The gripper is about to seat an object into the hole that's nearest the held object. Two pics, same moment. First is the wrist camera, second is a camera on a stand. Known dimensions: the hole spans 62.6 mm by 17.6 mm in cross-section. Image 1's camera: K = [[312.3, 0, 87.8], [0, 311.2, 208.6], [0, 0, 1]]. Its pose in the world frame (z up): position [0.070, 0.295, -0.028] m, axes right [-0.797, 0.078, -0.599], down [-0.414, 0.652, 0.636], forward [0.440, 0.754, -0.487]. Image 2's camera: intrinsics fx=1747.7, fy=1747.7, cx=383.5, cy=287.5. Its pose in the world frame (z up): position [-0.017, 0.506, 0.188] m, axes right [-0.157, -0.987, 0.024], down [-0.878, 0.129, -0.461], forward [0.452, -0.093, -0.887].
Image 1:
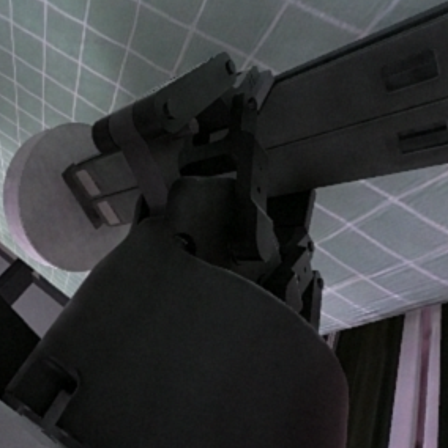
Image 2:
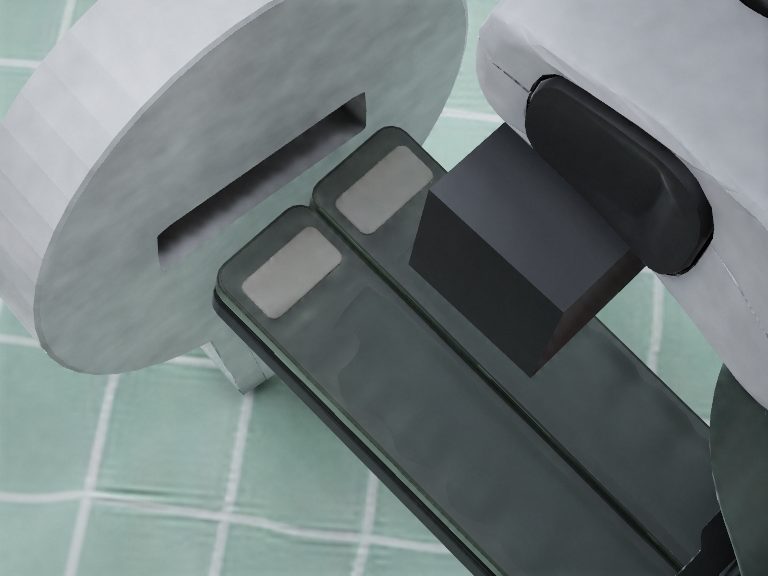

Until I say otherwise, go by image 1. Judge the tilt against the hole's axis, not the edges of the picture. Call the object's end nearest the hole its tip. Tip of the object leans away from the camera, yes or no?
No

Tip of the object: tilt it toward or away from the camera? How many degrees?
Away, 5.4°

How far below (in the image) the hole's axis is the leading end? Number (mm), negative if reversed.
-1.5

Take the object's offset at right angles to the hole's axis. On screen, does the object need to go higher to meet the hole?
No

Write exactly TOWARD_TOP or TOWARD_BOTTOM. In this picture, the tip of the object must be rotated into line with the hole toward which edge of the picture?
TOWARD_TOP

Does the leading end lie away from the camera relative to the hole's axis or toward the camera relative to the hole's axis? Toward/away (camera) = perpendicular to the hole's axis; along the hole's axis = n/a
Toward
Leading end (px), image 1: (92, 195)
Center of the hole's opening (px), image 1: (85, 197)
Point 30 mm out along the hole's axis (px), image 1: (109, 197)
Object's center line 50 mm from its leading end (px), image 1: (140, 181)
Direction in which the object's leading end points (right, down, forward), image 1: [-0.69, 0.18, 0.70]
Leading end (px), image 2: (298, 206)
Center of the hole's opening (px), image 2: (264, 179)
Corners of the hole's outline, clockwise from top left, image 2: (154, 236), (367, 87), (366, 128), (161, 272)
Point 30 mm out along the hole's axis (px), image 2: (346, 266)
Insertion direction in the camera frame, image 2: [-0.65, -0.68, 0.34]
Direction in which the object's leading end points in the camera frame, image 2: [-0.70, -0.70, 0.13]
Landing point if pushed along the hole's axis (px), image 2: (270, 176)
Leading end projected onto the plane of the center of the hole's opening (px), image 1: (84, 195)
